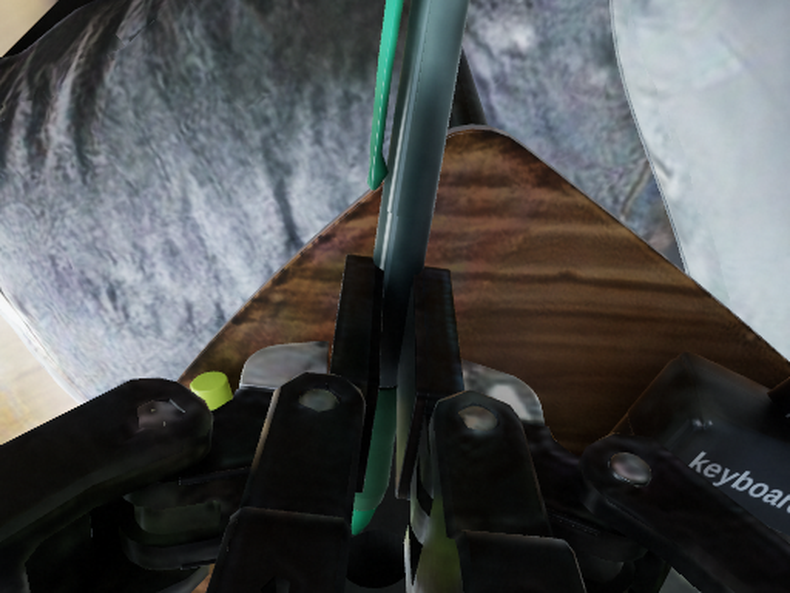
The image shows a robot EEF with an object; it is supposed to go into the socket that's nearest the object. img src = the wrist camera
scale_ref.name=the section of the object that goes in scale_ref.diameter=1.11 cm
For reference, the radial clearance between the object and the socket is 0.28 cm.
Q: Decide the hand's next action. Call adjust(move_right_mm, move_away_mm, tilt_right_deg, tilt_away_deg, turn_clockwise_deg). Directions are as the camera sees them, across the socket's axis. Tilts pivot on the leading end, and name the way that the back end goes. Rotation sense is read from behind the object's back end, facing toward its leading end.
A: adjust(4.4, -5.8, -8, 5, 0)
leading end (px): [355, 531]
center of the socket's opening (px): [375, 557]
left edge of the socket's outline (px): [338, 560]
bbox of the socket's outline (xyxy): [338, 530, 412, 588]
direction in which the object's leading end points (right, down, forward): [-0.14, 0.85, 0.51]
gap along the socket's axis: 2.4 mm
